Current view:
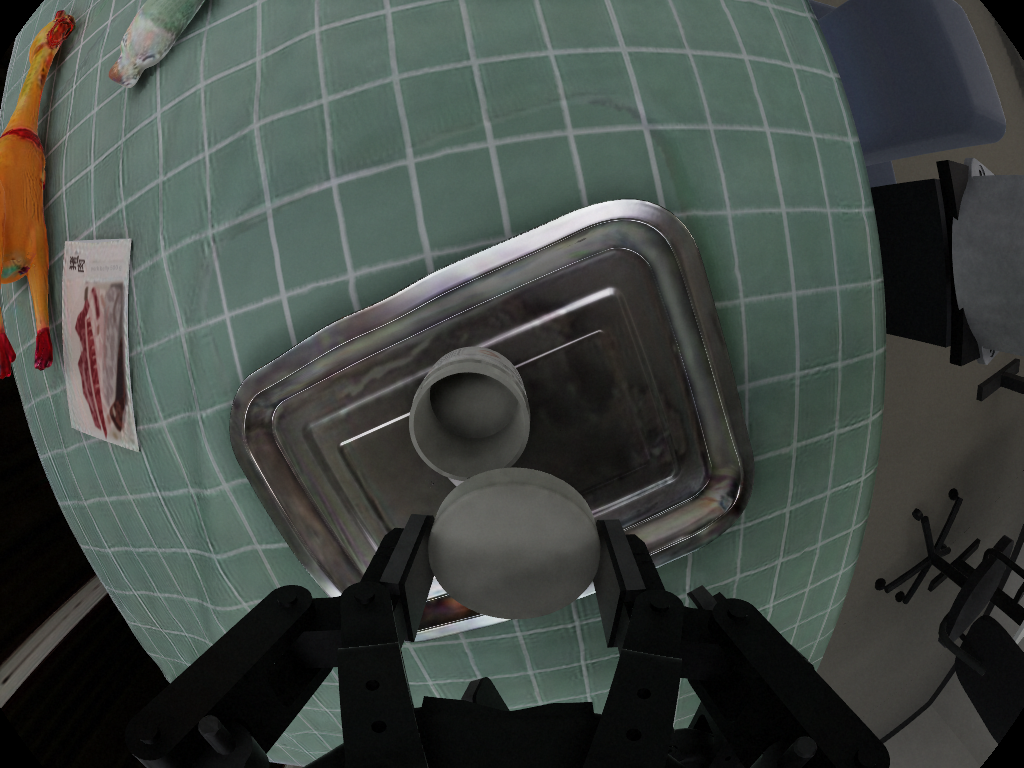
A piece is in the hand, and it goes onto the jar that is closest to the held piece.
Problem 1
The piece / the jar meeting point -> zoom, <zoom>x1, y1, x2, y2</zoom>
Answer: <zoom>370, 280, 690, 600</zoom>
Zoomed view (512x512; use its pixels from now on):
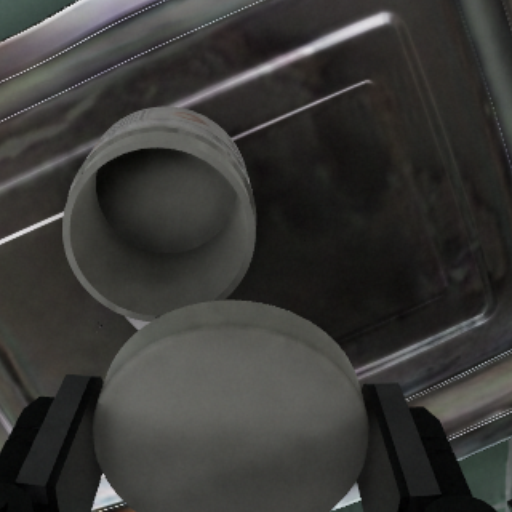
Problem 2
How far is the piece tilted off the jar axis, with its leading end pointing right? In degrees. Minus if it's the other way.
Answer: +4
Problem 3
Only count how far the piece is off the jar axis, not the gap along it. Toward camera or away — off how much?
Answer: 26.5 mm away from the camera.
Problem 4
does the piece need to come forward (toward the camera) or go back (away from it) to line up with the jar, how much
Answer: forward, 26.5 mm
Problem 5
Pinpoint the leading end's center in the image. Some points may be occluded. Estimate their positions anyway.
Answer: x=231, y=415
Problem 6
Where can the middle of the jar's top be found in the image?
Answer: x=158, y=235
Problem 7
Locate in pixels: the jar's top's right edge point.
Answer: x=256, y=237
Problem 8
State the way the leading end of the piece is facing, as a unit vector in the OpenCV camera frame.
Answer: [0.03, -0.24, 0.97]
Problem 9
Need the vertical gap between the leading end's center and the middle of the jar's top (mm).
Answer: 34.6 mm
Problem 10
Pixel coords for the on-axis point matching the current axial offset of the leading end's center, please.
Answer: x=148, y=298
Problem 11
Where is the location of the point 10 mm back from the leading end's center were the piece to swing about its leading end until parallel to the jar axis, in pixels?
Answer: x=234, y=445
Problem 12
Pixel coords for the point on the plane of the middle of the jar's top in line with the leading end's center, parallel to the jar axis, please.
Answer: x=224, y=336
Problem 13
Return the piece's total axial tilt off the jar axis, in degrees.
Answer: 4°
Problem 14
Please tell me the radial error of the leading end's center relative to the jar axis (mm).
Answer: 31.2 mm
